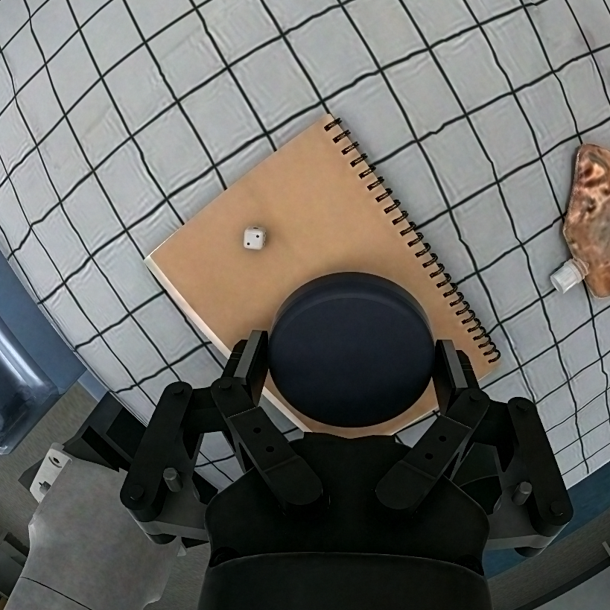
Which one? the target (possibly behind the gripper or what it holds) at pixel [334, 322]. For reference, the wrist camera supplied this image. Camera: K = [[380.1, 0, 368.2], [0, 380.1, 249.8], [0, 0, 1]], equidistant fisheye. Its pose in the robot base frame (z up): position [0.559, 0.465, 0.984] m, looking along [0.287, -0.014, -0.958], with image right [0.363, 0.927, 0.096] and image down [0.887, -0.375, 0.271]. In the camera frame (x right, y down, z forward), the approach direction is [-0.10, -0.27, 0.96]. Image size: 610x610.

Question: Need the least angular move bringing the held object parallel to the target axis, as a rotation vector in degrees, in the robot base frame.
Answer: [-3, 2, 0]
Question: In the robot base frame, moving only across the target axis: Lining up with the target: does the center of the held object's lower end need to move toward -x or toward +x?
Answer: +x
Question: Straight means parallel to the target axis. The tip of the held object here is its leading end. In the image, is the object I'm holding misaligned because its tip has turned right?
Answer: Yes
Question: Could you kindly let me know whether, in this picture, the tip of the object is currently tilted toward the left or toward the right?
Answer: The tip is tilted toward the right.
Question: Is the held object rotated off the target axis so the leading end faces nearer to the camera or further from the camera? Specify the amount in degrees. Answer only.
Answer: 0 degrees
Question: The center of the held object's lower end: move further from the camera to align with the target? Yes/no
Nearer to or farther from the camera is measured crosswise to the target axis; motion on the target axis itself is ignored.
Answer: yes
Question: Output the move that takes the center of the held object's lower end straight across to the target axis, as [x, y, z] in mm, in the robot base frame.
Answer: [7.5, -11.4, 0.0]
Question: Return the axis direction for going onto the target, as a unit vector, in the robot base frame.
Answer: [0.00, 0.00, -1.00]
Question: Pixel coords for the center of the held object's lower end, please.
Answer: (351, 349)
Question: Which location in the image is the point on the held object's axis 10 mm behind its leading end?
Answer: (351, 360)
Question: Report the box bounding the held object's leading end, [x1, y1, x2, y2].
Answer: [270, 271, 432, 412]
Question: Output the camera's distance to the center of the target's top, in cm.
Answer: 24.0 cm
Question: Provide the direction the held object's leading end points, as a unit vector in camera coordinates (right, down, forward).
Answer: [-0.03, -0.27, 0.96]
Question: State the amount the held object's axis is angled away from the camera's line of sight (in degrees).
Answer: 31
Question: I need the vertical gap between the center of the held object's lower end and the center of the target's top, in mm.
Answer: 52.8
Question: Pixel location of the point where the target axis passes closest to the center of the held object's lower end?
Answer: (336, 368)
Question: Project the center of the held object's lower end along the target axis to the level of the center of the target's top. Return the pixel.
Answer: (346, 305)
